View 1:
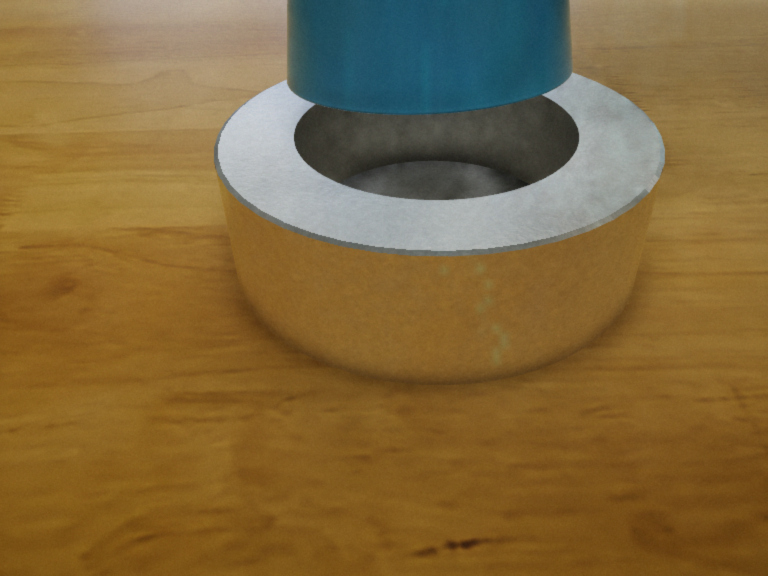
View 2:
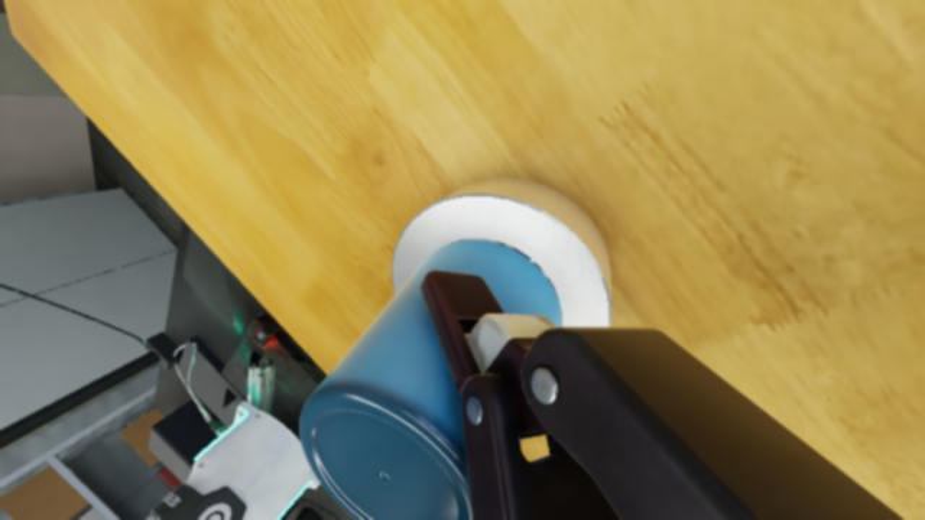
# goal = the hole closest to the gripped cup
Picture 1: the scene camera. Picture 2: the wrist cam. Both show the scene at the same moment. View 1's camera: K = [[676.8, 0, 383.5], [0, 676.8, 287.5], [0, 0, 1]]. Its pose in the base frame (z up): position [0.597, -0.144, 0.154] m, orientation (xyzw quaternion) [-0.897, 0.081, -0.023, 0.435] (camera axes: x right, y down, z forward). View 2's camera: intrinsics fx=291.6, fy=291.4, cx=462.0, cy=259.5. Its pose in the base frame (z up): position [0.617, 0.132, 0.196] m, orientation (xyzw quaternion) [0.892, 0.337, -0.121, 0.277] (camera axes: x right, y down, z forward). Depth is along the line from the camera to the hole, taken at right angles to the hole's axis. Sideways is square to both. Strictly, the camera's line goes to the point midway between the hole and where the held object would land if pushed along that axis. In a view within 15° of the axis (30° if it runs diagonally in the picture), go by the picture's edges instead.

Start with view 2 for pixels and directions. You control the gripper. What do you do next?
Swing the gripped cup's rear end 6° away from the viewer, pivoting on its leading end. Move the gripped cup 5.6 mm away from the viewer. Then guide it straight in.
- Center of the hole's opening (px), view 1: [434, 127]
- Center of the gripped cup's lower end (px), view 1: [427, 70]
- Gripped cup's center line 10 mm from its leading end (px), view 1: [426, 32]
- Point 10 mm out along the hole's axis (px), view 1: [435, 93]
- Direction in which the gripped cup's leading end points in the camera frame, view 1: [0.06, 0.84, 0.53]
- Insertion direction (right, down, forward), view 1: [0.03, 0.78, 0.62]
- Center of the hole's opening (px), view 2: [485, 306]
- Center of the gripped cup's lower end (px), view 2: [480, 314]
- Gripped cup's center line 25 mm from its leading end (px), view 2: [463, 344]
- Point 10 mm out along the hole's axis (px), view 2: [478, 316]
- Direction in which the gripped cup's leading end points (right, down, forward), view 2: [0.35, -0.33, 0.88]
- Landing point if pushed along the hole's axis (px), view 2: [489, 299]
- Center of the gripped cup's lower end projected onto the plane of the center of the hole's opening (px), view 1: [427, 119]

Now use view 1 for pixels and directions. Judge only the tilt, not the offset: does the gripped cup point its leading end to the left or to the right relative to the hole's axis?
Right

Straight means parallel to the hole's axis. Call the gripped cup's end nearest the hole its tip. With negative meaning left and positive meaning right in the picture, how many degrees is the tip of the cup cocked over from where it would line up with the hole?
2°
